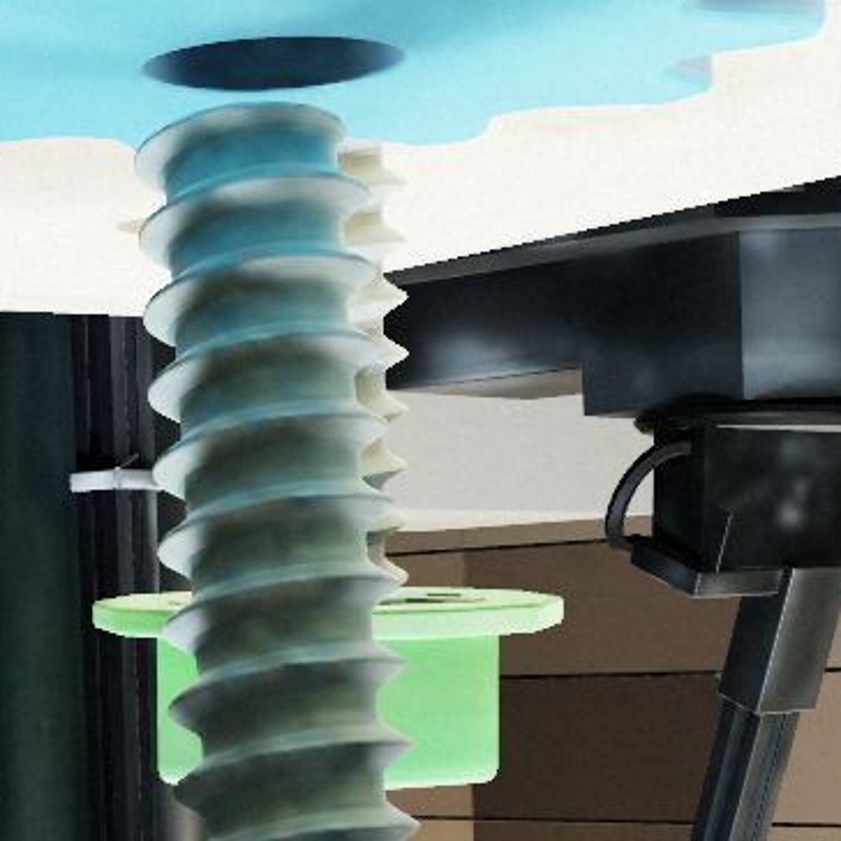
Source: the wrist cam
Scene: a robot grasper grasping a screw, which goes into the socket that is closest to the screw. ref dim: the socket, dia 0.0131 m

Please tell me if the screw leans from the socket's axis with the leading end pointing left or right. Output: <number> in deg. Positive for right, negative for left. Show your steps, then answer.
Leading end at [238, 132]
30 mm back along its center line: [278, 716]
If it were straight, that would be at [258, 726]
The difference has a component of 21.6 px right
At about 20.1 px/mm, that's 21.6 / 20.1 = 1.1 mm
Its rear end leans asin(1.1 / 30) = 2° that way, so its leading end points left
Answer: -2
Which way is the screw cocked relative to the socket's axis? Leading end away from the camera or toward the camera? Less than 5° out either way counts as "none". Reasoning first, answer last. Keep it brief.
If it were straight, the screw would be seen about 80° from end-on
It's seen about 68° from end-on
Its rear end leans 80 - 68 = 12° toward the camera, so its leading end points away from the camera
Answer: Away
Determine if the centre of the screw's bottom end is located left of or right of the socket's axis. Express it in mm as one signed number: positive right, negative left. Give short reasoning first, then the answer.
Leading end at [238, 132], socket at [273, 66]
Gap along the axis ≈ 3.3 mm
Pushed straight in, it lands at [236, 66]
Its miss has a component of 36.7 px left
Scale that way ≈ 19.85 px/mm
Offset = 36.7 / 19.85 = 1.8 mm
Answer: -1.8
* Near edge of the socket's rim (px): [273, 37]
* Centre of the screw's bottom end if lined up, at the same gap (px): [275, 131]
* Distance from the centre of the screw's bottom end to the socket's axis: 1.9 mm
